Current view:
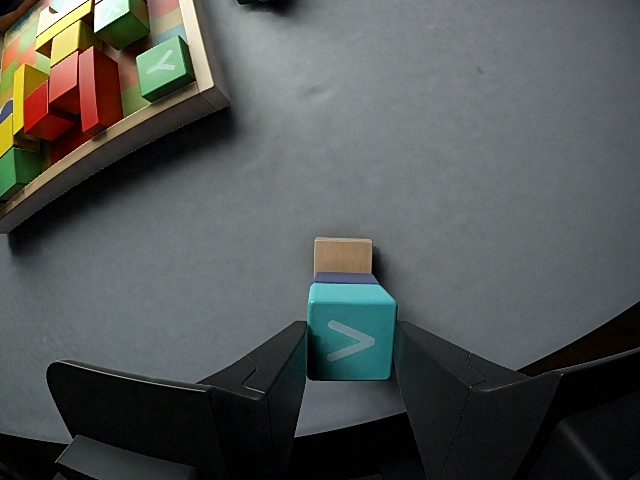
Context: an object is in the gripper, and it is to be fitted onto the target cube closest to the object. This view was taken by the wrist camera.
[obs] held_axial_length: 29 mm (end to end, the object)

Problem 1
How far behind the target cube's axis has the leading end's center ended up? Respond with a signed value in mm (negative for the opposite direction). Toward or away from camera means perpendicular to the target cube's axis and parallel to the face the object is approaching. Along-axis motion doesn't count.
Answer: -0.3

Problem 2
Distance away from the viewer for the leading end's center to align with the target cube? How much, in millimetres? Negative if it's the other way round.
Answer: 0.3

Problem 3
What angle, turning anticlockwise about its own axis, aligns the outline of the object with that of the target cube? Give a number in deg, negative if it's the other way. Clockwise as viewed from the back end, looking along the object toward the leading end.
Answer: 0

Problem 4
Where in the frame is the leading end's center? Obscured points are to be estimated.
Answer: (345, 318)

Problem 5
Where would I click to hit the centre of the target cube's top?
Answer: (344, 316)

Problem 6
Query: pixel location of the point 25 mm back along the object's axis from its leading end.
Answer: (350, 338)

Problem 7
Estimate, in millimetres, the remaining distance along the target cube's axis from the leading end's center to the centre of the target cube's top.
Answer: 3.0 mm

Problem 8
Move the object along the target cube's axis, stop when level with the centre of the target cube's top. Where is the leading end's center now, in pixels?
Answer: (344, 316)

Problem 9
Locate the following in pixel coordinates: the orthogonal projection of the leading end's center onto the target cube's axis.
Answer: (344, 318)

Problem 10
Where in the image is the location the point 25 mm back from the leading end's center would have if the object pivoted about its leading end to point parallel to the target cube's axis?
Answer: (346, 339)
